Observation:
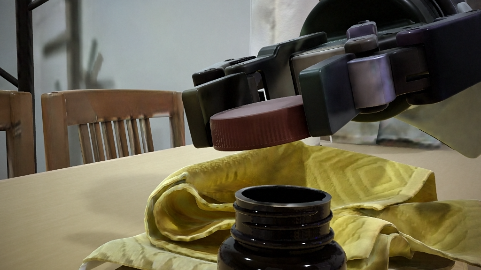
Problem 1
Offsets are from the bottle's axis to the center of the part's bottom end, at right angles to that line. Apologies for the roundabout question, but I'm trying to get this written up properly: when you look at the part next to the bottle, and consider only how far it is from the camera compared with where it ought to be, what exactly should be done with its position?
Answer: Move it farther from the camera
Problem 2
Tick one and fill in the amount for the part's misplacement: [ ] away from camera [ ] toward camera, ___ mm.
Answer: Toward camera, 4.7 mm
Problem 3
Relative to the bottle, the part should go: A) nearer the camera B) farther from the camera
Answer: B
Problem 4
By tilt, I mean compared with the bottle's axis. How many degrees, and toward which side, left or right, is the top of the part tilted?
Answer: 12 degrees, left
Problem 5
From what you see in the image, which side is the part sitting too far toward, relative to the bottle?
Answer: The left
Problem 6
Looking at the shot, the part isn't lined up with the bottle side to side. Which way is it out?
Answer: Left
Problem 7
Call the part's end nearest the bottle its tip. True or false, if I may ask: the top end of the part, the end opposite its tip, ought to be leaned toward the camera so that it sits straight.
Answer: False
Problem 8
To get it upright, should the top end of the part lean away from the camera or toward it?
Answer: away
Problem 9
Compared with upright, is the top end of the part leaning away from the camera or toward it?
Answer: toward
